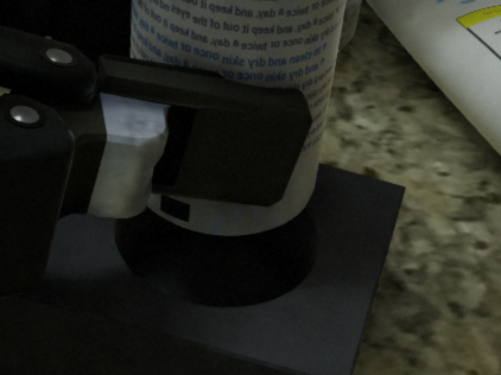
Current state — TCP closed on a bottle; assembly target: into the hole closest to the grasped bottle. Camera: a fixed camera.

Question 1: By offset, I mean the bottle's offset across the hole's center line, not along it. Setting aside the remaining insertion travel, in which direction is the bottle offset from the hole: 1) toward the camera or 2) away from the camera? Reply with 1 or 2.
2
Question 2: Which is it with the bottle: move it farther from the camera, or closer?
Move it closer to the camera, 13.6 mm.
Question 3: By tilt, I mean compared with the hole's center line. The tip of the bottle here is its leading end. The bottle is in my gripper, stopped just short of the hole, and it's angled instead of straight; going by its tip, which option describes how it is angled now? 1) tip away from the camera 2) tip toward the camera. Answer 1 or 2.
2
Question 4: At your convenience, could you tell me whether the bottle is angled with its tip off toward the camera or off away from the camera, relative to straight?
Toward
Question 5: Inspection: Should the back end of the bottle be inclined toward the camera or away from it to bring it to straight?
The back end should be inclined 3° toward the camera.
